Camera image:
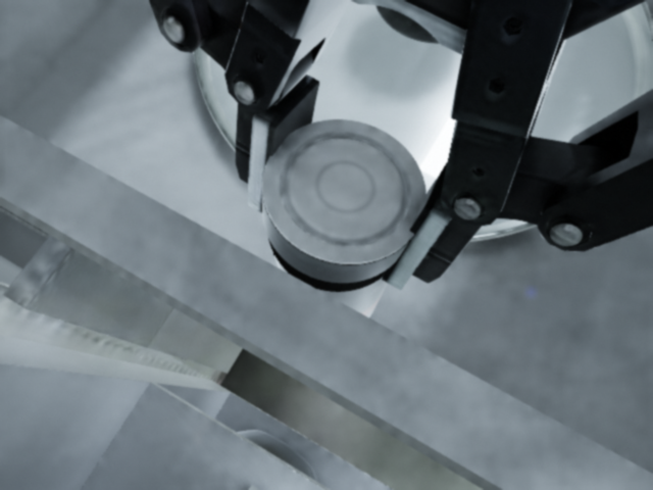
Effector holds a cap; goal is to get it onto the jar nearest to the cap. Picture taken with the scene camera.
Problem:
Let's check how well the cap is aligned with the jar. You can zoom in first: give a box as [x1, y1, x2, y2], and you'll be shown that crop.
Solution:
[260, 70, 500, 310]
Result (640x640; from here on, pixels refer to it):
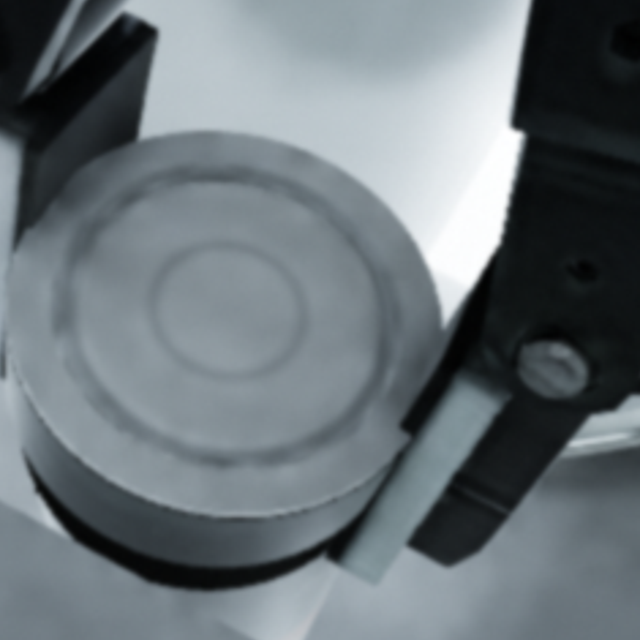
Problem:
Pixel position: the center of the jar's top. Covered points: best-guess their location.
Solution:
[206, 404]
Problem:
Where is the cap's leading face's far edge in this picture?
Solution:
[218, 209]
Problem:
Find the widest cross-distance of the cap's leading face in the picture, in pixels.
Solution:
404 px
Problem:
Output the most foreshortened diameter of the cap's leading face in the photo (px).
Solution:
353 px
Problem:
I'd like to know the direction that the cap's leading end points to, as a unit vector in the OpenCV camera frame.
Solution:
[-0.11, 0.41, 0.90]
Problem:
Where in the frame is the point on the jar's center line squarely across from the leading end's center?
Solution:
[208, 373]
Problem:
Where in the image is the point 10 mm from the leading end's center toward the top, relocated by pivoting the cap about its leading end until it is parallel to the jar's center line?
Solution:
[212, 334]
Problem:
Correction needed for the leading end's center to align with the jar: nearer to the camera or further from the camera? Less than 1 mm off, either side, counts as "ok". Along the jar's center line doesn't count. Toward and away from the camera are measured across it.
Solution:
ok
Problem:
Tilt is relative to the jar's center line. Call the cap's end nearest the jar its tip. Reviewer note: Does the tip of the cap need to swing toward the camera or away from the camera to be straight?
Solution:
The tip needs to swing 7° away from the camera.
